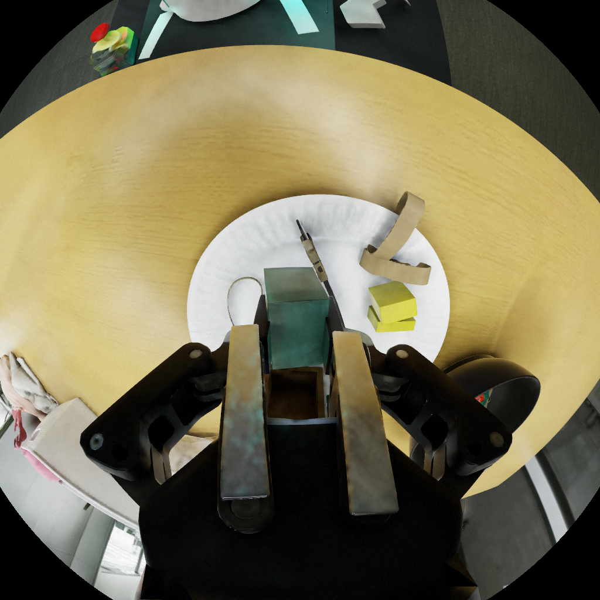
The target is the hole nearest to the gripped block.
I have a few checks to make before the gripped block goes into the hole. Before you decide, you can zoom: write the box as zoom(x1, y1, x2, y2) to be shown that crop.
zoom(160, 280, 410, 530)
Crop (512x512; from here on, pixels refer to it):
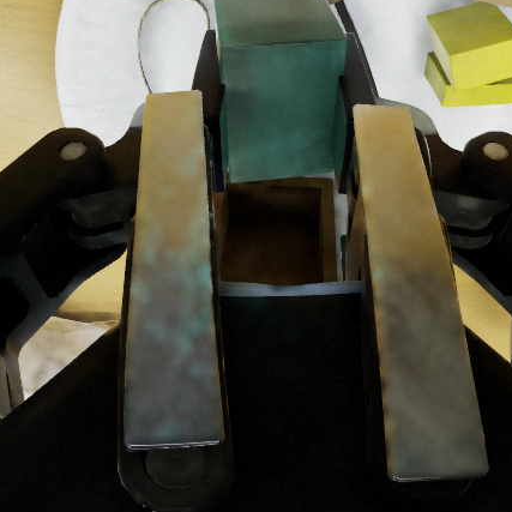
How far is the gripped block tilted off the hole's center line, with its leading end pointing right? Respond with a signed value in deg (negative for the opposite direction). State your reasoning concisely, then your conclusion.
Leading end at (271, 134)
30 mm back along its center line: (272, 40)
If it were straight, that would be at (272, 37)
The difference has a component of 0.5 px right
At about 4.04 px/mm, that's 0.5 / 4.04 = 0.1 mm
Its rear end leans asin(0.1 / 30) = 0° that way
Final answer: 0
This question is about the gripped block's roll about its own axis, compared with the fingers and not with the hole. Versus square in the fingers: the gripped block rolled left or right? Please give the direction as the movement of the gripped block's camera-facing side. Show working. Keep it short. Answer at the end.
Across its leading end, its midline runs from (223, 137) to (319, 129)
Square in the fingers, that would run from (223, 133) to (320, 133)
So it's rolled about 8° right
Final answer: Right
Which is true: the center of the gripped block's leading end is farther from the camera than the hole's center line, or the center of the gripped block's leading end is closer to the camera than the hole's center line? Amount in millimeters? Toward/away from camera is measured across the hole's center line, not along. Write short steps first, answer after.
Leading end at (271, 134), hole at (269, 233)
Gap along the axis ≈ 16.5 mm
Pushed straight in, it lands at (271, 177)
Its miss has a component of 55.7 px farther from the camera
Scale that way ≈ 2.48 px/mm
Offset = 55.7 / 2.48 = 22.5 mm
Final answer: 22.5 mm farther
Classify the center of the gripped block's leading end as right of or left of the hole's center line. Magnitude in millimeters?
0.8 mm right
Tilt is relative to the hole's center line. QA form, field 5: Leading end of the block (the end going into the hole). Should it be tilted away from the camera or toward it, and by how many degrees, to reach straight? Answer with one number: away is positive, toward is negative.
-3°
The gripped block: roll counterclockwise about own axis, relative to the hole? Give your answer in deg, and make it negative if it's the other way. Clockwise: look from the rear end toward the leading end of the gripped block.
12
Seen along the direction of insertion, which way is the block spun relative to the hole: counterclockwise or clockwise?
It's spun counterclockwise.
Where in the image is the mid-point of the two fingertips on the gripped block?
(279, 63)
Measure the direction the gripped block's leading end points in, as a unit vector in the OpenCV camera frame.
[-0.02, 0.87, 0.49]
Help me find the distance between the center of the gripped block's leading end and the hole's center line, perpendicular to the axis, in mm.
22.5
